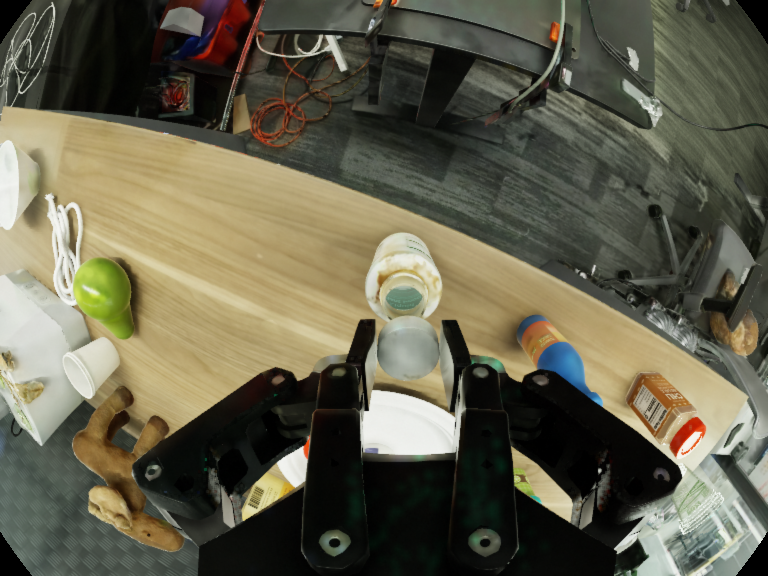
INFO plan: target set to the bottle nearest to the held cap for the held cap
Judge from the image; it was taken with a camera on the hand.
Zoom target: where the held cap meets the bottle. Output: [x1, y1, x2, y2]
[340, 270, 460, 390]
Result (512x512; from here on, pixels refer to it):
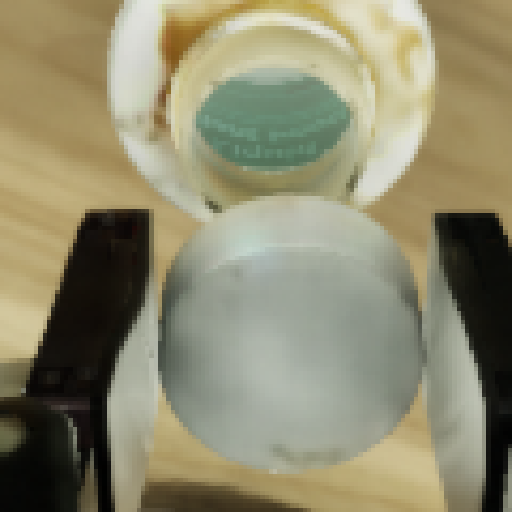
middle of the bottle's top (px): (274, 147)
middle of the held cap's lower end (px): (290, 310)
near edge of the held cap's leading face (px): (287, 192)
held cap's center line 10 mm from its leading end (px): (291, 359)
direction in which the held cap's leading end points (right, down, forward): [0.05, -0.32, 0.94]
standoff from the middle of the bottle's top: 15.8 mm
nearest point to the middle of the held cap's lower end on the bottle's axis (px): (274, 206)
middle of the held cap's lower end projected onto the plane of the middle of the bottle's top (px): (287, 244)

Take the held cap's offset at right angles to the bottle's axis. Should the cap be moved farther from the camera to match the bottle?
No

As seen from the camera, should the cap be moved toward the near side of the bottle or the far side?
near
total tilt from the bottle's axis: 0.3 deg
